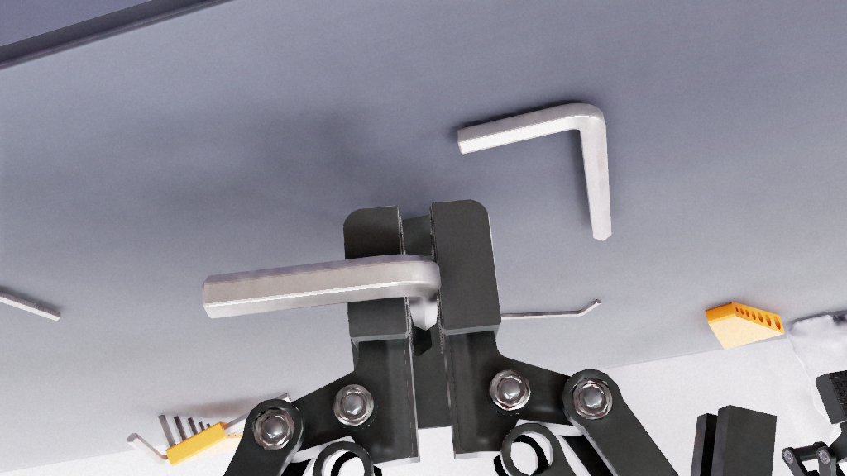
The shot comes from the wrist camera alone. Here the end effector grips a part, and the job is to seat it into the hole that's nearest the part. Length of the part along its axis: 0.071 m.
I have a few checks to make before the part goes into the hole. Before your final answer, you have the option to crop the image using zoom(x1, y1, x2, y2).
zoom(360, 260, 490, 390)
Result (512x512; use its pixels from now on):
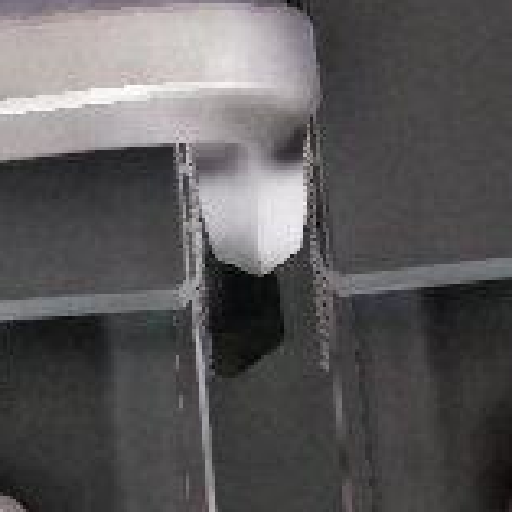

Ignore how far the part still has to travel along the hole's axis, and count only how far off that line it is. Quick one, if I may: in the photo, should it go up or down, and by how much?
Down, 4.8 mm
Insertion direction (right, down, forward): [0.19, 0.05, 0.98]

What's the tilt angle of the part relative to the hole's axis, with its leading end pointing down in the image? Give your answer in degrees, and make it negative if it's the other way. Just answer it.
8

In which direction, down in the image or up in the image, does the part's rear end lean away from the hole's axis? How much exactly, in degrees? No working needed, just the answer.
Up, 8°
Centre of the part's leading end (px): (254, 227)
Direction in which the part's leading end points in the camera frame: [0.01, 0.19, 0.98]
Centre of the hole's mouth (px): (223, 313)
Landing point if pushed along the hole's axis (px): (257, 226)

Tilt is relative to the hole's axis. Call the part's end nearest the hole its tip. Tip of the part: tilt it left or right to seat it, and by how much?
Right by 10°

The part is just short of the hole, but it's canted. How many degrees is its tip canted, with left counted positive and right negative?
+10°
